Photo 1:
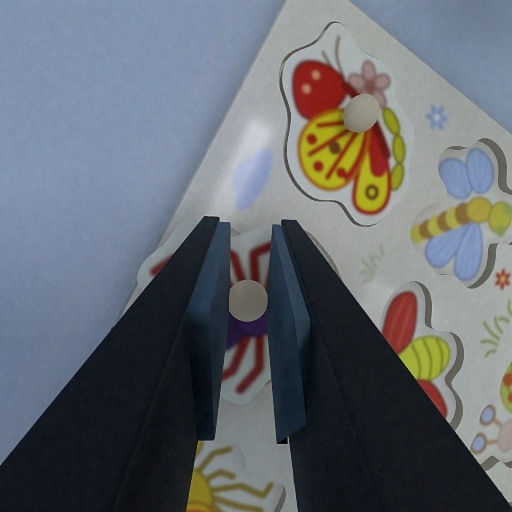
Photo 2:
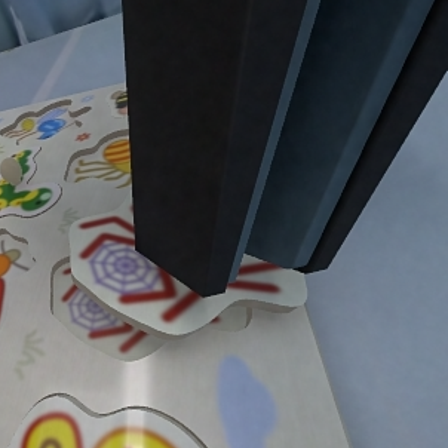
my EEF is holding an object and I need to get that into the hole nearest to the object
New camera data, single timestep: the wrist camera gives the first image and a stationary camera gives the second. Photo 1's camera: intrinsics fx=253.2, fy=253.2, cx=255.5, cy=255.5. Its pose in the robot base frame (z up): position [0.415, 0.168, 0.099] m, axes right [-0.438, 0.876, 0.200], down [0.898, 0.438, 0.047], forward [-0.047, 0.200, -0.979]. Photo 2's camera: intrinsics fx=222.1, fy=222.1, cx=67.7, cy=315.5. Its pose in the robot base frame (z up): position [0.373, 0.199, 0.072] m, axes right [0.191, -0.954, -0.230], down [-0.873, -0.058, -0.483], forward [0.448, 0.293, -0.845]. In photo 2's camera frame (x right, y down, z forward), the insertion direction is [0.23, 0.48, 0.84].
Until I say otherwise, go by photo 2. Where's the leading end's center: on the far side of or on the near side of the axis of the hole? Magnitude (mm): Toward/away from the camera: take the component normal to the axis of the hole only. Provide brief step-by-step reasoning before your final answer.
Photo 2: leading end at x=176, y=250, hole at x=142, y=275
Photo 1: leading end at x=240, y=306, hole at x=263, y=303
Let g be the gap along the axis, d the offset away from photo 2's camera, and s the offset to the right in photo 2
s ≈ 9.0 mm
In photo 2 it looks 8.0 mm out along the axis: 0.63 g + 0.78 d - 0.07 s = 8.0
In photo 1 it looks -6.2 mm across the axis (right is positive): -0.97 d - 0.23 s = -6.2
Solving: g = 8.4 mm, d = 4.3 mm
Answer: far side, 4.3 mm
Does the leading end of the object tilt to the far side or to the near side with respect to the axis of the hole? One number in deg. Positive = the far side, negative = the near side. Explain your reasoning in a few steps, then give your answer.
Leading end at x=176, y=250
10 mm back along its center line: x=189, y=222
If it were straight, that would be at x=182, y=223
The difference has a component of 1.4 px to the far side
At about 2.51 px/mm, that's 1.4 / 2.51 = 0.6 mm
Its rear end leans asin(0.6 / 10) = 3° that way, so its leading end points to the near side
Answer: -3
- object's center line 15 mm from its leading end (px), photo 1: x=239, y=318
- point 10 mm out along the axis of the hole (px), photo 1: x=270, y=310
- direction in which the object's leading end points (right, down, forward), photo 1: [-0.03, -0.01, 1.00]
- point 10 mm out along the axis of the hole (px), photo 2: x=144, y=255
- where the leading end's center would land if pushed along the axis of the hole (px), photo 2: x=171, y=267
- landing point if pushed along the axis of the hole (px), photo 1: x=237, y=301
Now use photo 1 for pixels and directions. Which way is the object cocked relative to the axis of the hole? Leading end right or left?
right
